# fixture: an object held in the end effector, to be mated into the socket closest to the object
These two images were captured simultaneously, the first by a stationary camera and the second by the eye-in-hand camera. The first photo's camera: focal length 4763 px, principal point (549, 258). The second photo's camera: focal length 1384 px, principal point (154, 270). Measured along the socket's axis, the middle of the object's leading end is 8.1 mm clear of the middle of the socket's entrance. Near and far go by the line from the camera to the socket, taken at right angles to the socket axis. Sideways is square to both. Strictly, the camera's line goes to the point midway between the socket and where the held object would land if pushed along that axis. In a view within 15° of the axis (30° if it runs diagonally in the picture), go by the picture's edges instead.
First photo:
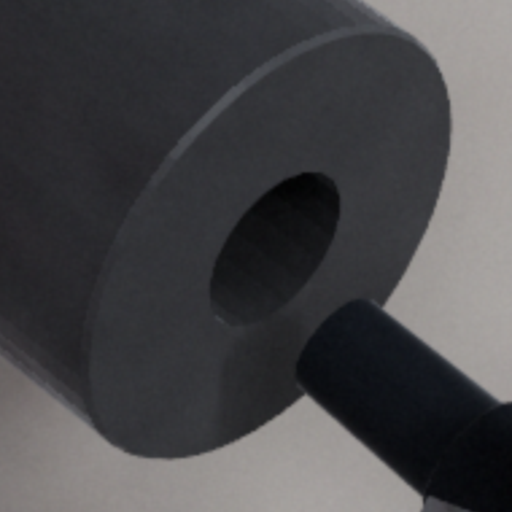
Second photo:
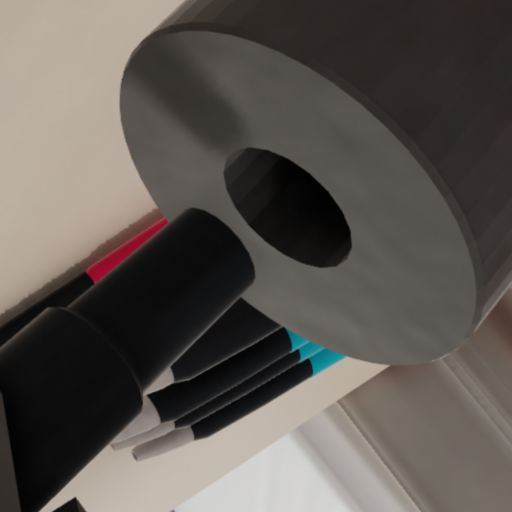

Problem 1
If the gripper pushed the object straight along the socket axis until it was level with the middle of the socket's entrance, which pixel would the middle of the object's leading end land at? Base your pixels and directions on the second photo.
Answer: (277, 183)
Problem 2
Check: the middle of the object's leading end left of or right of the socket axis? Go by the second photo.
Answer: left
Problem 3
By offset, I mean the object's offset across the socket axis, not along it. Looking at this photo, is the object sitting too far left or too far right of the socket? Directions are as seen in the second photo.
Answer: It's sitting too far left.
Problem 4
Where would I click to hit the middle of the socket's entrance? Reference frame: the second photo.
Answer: (286, 209)
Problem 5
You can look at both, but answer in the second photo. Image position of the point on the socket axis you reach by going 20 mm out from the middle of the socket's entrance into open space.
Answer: (132, 378)
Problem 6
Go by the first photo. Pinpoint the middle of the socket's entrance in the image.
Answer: (275, 249)
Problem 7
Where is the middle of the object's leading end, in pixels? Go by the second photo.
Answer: (216, 249)
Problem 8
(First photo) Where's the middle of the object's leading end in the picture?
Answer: (336, 344)
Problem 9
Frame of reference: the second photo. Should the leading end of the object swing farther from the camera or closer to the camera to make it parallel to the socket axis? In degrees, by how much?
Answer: 0°
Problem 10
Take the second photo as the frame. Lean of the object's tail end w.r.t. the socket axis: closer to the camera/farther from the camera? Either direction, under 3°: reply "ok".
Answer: ok
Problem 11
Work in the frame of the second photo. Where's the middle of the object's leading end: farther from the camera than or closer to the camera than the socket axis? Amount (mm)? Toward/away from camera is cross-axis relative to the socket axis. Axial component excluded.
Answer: closer, 2 mm
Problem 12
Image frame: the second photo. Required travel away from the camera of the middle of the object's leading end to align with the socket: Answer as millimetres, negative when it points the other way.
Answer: +2
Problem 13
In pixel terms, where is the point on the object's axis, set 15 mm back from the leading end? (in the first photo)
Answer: (486, 470)
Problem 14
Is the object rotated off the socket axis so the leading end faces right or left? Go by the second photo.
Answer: right
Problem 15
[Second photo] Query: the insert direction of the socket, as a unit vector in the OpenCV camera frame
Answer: [0.62, -0.66, 0.42]
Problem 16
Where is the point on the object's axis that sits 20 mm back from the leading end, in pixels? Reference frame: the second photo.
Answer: (33, 414)
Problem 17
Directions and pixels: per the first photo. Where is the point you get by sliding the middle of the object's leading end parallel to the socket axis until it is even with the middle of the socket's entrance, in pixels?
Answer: (256, 283)
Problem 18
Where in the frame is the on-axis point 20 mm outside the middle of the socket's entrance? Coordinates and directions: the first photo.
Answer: (475, 400)
